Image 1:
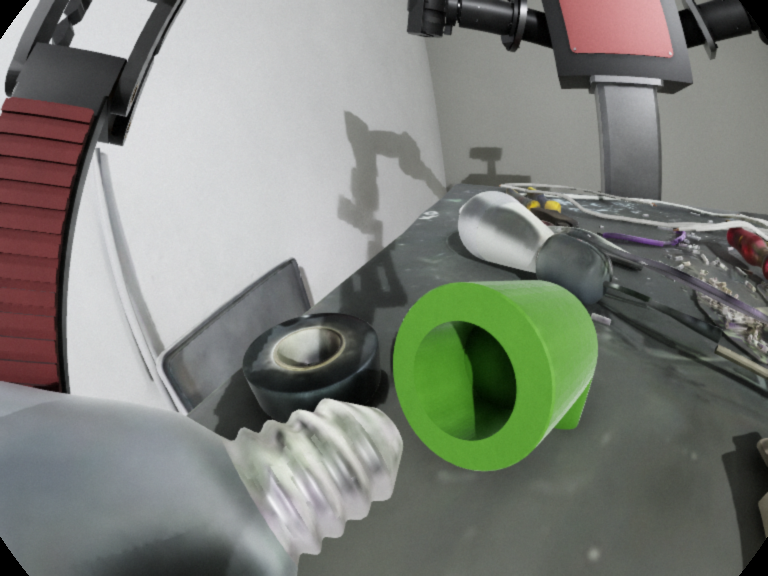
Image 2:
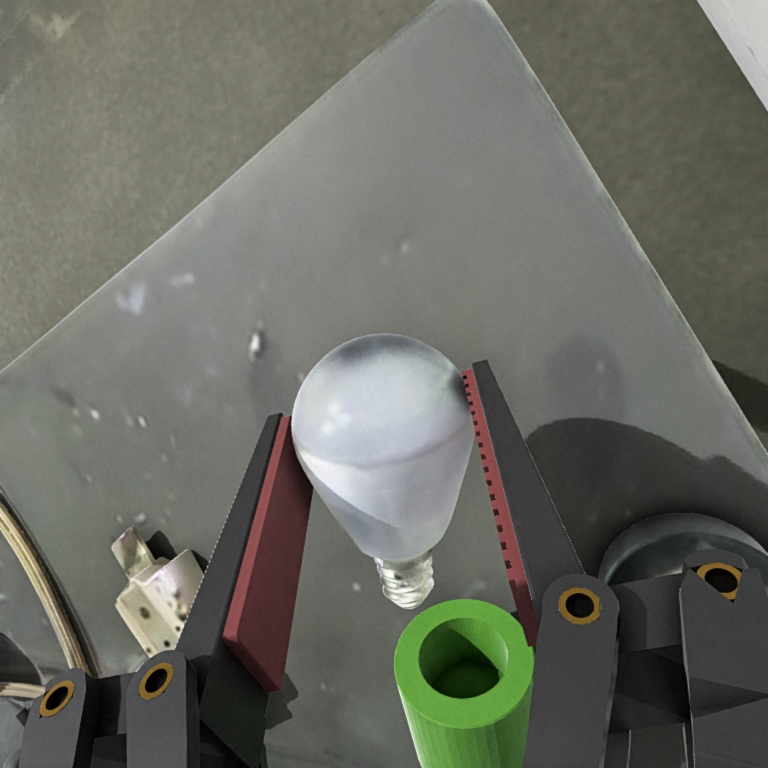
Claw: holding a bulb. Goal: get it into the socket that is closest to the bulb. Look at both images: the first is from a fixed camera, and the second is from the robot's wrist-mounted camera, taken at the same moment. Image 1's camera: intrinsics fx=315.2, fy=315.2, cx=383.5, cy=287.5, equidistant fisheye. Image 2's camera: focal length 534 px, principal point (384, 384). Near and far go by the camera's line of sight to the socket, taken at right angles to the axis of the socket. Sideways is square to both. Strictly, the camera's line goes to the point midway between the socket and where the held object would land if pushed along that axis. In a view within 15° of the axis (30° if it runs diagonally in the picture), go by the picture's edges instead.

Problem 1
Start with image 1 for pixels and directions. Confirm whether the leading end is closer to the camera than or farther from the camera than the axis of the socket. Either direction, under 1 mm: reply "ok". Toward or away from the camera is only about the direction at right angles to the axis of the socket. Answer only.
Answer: closer
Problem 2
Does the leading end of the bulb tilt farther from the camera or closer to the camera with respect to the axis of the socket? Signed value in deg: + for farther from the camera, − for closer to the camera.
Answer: -9
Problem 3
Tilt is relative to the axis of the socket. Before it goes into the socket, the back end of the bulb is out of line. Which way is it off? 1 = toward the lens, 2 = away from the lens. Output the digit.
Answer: 2
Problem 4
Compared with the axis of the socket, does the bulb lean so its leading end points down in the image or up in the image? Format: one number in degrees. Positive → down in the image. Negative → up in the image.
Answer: -10
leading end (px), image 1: (389, 428)
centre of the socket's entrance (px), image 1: (459, 382)
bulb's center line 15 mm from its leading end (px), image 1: (298, 480)
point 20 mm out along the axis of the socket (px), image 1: (401, 406)
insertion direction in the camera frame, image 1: [0.76, -0.03, 0.65]
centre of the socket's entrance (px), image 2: (462, 655)
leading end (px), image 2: (411, 603)
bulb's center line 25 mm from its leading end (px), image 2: (399, 534)
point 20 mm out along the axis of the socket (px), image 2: (455, 616)
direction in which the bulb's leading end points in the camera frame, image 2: [0.15, 0.96, 0.24]
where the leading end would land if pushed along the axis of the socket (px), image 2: (427, 672)
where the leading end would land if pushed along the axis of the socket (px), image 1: (505, 373)
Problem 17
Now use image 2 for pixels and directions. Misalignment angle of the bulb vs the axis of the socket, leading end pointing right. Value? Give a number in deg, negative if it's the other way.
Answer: -3
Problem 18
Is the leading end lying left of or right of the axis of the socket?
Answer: left
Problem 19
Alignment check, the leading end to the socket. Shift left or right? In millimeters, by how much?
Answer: 13 mm right
